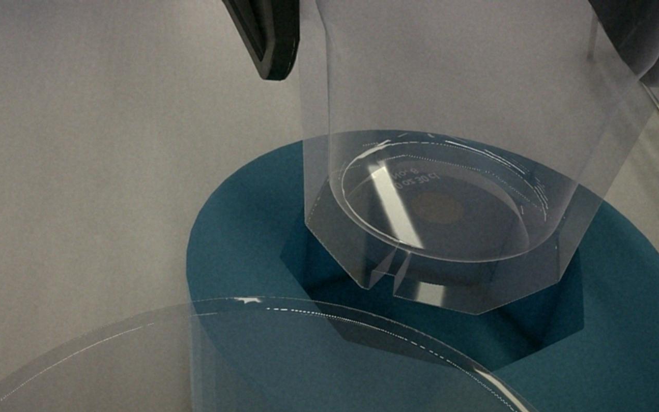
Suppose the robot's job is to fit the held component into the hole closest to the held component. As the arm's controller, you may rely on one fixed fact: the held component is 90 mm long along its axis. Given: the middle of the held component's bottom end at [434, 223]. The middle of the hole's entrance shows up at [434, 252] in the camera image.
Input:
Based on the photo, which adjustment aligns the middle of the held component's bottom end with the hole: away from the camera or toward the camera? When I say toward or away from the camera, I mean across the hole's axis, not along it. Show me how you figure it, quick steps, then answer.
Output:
Lower end at [434, 223], hole at [434, 252]
Gap along the axis ≈ 6.1 mm
Pushed straight in, it lands at [430, 242]
Its miss has a component of 9.1 px away from the camera
Scale that way ≈ 2.42 px/mm
Offset = 9.1 / 2.42 = 3.8 mm
Answer: toward
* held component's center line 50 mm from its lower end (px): [478, 34]
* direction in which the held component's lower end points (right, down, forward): [-0.10, 0.81, 0.58]
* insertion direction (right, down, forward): [-0.09, 0.80, 0.59]
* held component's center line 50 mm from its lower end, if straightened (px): [477, 35]
